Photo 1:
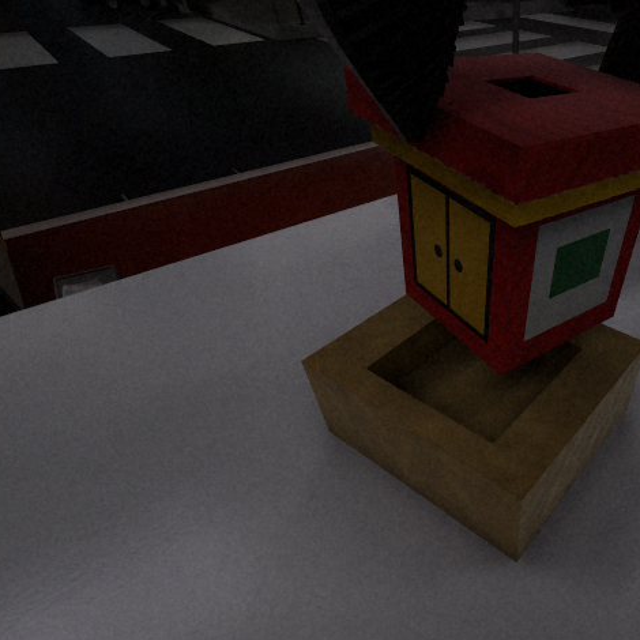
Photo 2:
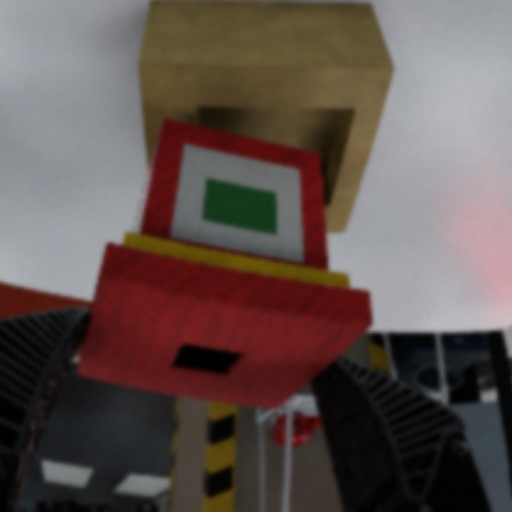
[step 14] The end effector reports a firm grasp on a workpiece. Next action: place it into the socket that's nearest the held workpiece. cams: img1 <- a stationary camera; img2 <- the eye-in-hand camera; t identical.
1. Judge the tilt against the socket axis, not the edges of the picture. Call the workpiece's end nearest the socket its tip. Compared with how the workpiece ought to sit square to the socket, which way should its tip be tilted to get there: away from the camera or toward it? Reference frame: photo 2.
Toward it
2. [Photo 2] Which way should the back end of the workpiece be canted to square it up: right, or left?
It should be canted right.
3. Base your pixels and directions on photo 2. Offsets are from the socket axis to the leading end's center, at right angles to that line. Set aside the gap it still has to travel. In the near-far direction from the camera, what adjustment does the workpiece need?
Move it farther from the camera.
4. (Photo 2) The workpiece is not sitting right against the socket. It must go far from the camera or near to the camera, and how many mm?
Far from the camera, by 2 mm.
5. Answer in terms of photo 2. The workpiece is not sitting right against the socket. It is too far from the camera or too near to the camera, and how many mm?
Too near to the camera, by 2 mm.
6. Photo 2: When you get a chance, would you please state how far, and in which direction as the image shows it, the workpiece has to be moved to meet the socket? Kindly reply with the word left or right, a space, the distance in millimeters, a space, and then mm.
right 18 mm
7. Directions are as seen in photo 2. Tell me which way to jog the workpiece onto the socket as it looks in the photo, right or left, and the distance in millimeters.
Right, 18 millimeters
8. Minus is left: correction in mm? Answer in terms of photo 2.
18 mm
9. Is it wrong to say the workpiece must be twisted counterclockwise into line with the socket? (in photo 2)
No
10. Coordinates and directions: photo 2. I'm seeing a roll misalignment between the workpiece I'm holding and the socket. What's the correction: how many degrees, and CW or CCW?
14° CCW
